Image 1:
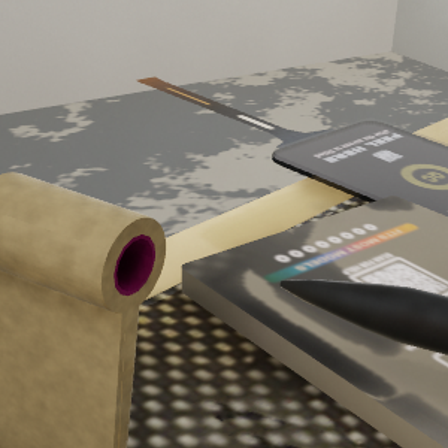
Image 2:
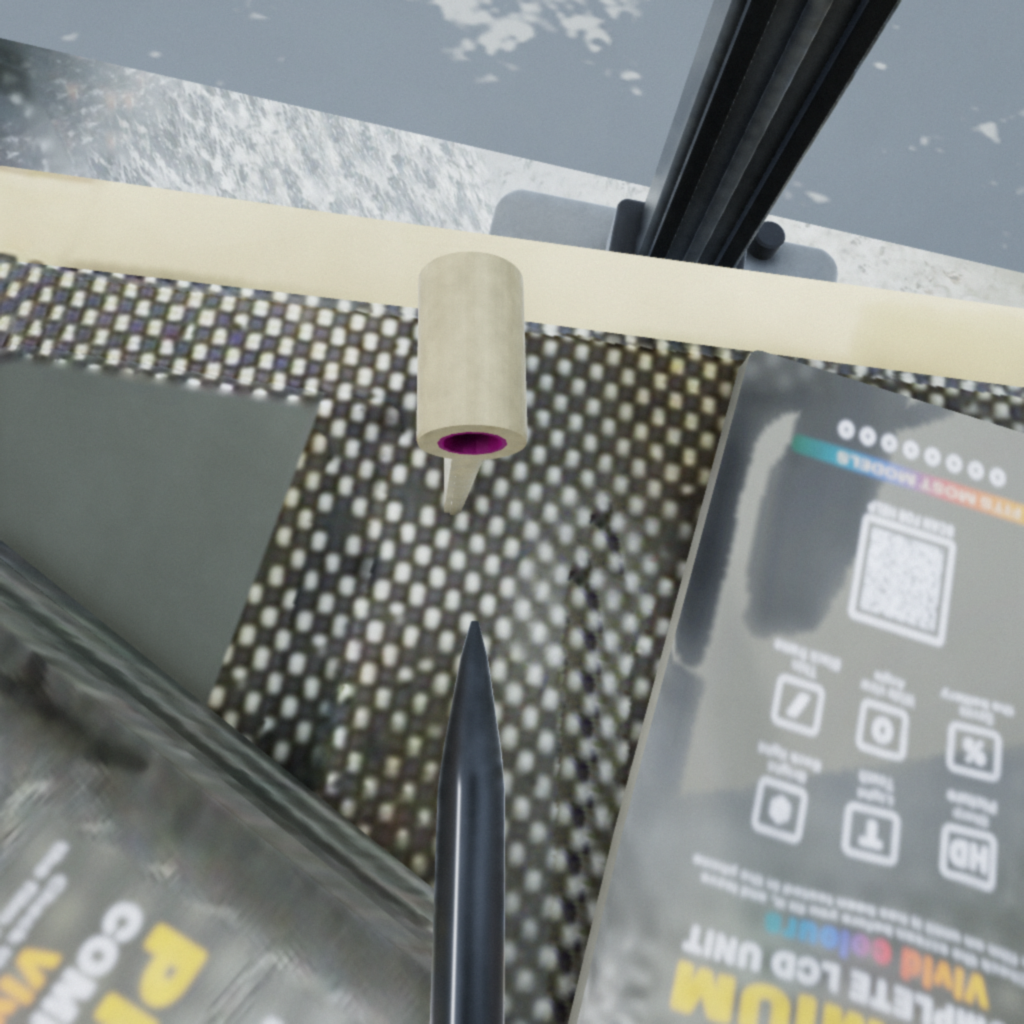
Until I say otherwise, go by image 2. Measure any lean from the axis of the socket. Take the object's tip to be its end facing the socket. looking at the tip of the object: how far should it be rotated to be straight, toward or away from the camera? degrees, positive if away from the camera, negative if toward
-5.7°
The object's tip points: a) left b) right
b
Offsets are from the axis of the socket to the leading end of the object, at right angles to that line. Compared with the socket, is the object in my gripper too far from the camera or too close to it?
It's too close to the camera.
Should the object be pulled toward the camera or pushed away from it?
pushed
